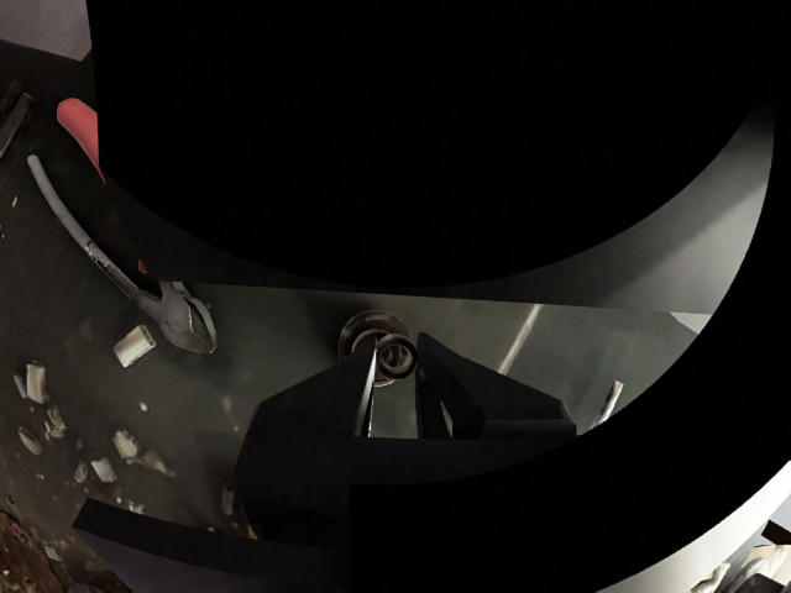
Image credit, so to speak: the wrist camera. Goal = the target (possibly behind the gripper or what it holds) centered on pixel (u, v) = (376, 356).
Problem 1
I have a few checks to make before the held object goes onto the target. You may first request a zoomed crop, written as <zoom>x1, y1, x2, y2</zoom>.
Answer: <zoom>300, 270, 450, 420</zoom>
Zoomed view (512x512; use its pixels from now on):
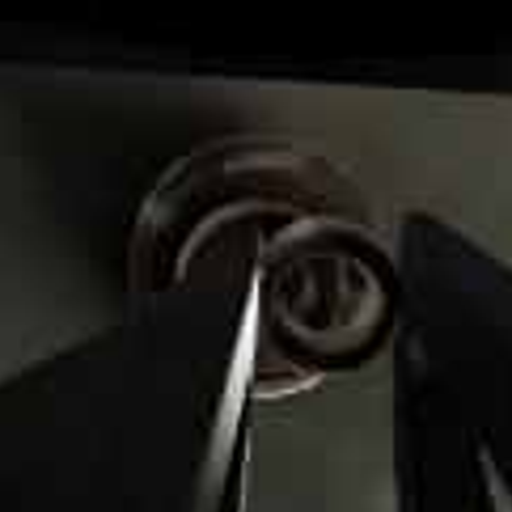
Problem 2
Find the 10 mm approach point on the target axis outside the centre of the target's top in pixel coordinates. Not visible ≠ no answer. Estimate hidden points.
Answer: (268, 313)
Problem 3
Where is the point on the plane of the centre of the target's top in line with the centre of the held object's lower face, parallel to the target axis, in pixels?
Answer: (321, 283)
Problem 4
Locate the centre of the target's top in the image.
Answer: (262, 293)
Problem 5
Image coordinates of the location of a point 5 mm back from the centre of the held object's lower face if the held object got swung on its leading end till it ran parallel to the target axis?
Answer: (328, 297)
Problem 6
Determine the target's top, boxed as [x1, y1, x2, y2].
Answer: [176, 210, 346, 374]
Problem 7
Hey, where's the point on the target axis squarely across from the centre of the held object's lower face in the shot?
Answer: (263, 297)
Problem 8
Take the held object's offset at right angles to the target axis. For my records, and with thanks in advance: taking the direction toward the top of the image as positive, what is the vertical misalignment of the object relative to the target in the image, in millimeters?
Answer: +1.0 mm
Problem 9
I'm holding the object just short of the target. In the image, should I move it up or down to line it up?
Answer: down
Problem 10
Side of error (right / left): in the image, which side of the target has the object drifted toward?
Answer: Right
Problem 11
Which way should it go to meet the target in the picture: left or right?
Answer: Left
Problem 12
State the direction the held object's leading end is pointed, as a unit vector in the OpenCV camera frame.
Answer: [-0.05, -0.05, 1.00]
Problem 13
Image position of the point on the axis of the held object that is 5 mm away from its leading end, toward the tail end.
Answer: (325, 296)
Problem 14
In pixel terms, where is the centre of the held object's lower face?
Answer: (323, 287)
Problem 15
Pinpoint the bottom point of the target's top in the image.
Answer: (262, 375)
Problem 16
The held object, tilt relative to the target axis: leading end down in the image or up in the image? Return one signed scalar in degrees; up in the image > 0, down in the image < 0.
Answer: -1.0
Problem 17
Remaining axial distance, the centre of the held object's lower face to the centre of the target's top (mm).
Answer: Unclear from nearly end-on: probably 0 to 6 mm. A look from the side would settle it.
